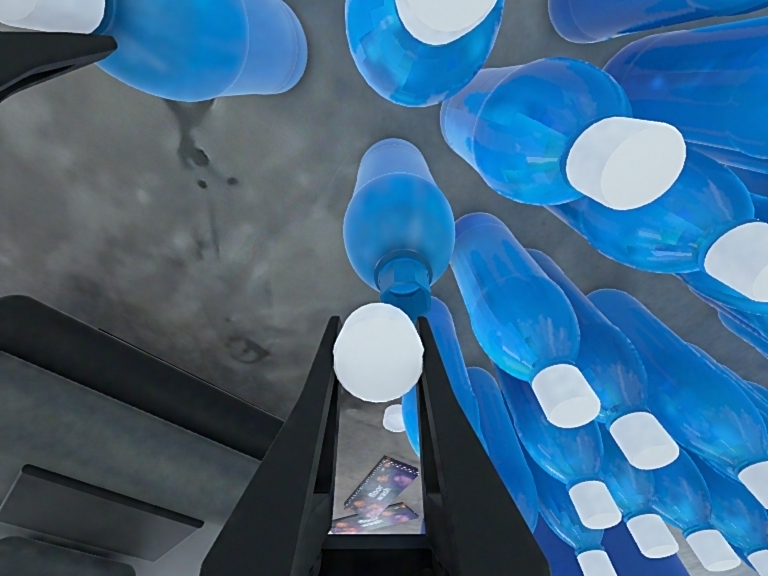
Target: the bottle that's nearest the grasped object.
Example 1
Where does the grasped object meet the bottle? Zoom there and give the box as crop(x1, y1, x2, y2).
crop(310, 230, 490, 410)
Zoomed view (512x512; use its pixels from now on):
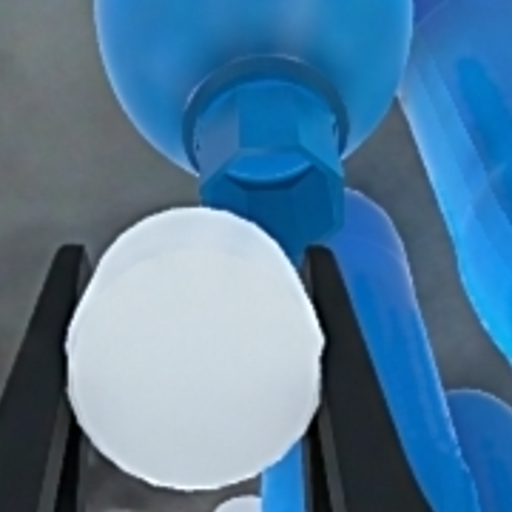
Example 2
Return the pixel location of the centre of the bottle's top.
(272, 207)
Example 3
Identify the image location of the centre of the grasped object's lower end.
(194, 314)
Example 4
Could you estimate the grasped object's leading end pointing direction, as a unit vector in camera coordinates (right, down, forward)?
[-0.02, -0.11, 0.99]
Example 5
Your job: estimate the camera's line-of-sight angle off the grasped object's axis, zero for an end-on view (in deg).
15
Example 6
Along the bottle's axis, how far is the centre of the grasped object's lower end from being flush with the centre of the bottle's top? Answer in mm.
27.3 mm
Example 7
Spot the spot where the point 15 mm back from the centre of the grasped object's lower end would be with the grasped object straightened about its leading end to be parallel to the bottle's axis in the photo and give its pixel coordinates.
(193, 393)
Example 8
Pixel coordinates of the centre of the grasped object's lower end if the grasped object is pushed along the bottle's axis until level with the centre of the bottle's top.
(196, 205)
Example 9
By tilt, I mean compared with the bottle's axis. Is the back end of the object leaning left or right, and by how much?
Right, 2°
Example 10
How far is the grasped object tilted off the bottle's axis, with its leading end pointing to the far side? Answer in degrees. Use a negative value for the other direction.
26
